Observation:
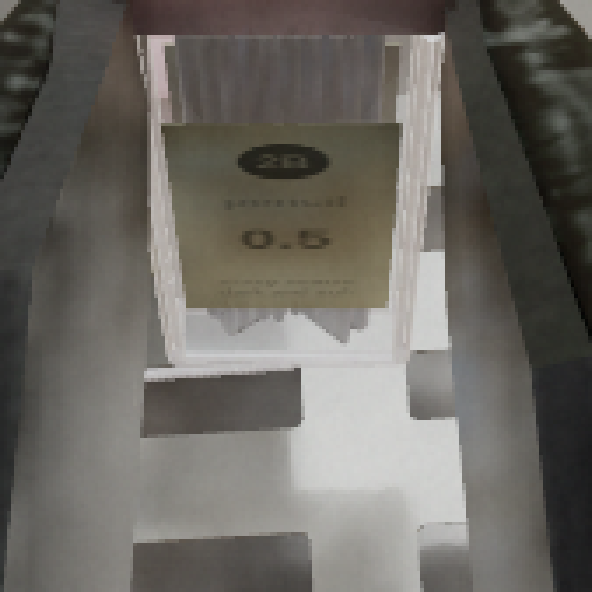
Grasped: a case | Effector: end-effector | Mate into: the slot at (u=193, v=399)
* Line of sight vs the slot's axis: 15 degrees
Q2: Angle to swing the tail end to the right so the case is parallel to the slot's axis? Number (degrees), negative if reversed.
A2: -1
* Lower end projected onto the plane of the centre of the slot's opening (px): [293, 396]
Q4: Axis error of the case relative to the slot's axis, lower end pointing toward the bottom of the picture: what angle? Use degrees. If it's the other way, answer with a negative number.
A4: +1
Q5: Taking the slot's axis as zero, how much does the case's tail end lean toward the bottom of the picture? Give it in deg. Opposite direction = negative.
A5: -1
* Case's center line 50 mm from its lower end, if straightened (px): [272, 96]
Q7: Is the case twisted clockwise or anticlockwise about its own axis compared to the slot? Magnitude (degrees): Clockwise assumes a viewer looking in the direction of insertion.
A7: Clockwise, 3 degrees
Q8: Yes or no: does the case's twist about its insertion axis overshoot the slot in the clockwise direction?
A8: Yes
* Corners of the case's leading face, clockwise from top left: [169, 298], [408, 297], [409, 368], [167, 369]
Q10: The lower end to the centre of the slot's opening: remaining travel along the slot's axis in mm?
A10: Can't tell exactly from nearly end-on: probably 14 to 37 mm. A look from the side would help.
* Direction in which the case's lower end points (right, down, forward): [-0.01, 0.47, 0.88]
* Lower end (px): [288, 333]
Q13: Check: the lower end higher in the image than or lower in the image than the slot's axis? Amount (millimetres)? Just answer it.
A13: Higher, 0.2 mm
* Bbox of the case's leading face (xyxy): [167, 297, 409, 369]
